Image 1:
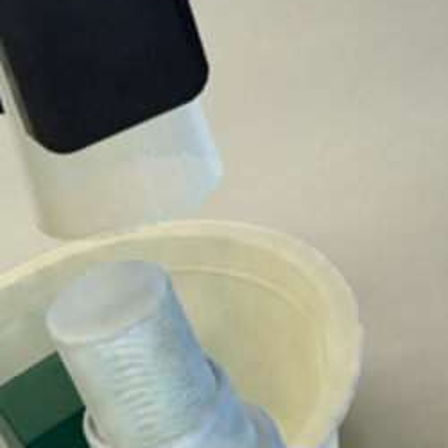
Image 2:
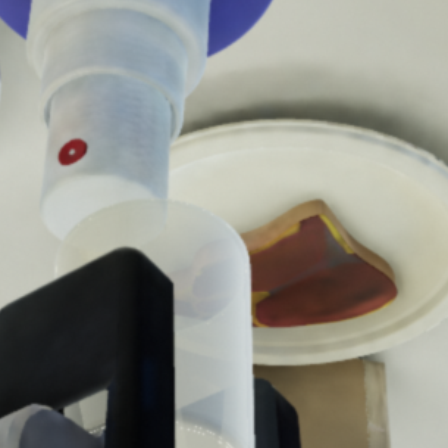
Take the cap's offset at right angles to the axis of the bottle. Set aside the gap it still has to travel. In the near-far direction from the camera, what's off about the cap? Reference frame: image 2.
It's too near the camera.
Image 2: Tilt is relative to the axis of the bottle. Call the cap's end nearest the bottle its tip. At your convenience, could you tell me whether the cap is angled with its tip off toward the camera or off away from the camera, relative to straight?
Away
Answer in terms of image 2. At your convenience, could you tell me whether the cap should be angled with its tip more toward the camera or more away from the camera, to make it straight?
Toward
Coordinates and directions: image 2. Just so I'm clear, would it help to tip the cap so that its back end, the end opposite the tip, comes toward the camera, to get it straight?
No
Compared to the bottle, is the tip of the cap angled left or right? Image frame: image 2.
Left.
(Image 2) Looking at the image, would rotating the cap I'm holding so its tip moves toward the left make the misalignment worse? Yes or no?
Yes
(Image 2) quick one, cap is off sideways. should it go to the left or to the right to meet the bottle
to the left
